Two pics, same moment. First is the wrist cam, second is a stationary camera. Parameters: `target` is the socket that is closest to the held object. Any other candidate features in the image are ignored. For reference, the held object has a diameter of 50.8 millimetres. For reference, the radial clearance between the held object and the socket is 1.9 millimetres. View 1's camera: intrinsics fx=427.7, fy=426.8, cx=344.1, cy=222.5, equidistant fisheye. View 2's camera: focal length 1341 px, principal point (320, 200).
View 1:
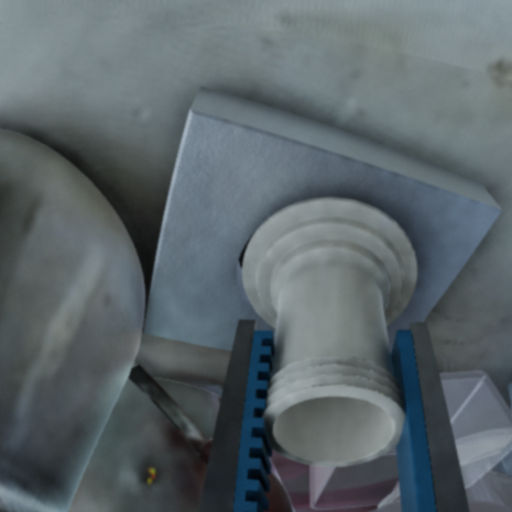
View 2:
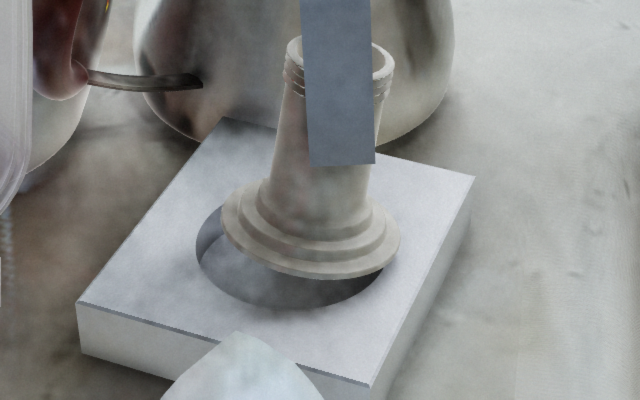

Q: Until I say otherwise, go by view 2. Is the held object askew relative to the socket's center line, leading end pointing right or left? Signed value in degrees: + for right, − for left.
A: -8
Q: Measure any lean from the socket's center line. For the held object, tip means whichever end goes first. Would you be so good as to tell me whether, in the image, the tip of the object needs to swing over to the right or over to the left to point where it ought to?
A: It needs to swing 8° over to the right.
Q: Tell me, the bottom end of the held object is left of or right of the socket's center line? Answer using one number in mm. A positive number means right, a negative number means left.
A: +5.1
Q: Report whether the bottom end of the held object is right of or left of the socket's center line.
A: Right
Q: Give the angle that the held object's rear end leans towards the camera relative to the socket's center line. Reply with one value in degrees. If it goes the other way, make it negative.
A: -7
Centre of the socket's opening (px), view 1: (326, 275)
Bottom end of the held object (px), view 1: (329, 276)
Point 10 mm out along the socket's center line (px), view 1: (330, 298)
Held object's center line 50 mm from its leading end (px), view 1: (333, 418)
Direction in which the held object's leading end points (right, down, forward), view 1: [-0.04, -0.46, 0.88]
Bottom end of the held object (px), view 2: (310, 228)
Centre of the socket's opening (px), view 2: (292, 244)
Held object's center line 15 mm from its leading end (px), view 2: (318, 182)
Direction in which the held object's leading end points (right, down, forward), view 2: [-0.15, 0.85, 0.51]
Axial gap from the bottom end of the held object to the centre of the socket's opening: 6.2 mm
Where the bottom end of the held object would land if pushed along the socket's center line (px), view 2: (310, 245)
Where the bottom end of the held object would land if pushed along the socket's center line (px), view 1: (327, 262)
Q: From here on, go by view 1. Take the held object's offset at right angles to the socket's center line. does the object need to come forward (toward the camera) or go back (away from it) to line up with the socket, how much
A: back, 5.0 mm
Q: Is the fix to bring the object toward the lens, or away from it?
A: Away from the lens, 5.0 mm.
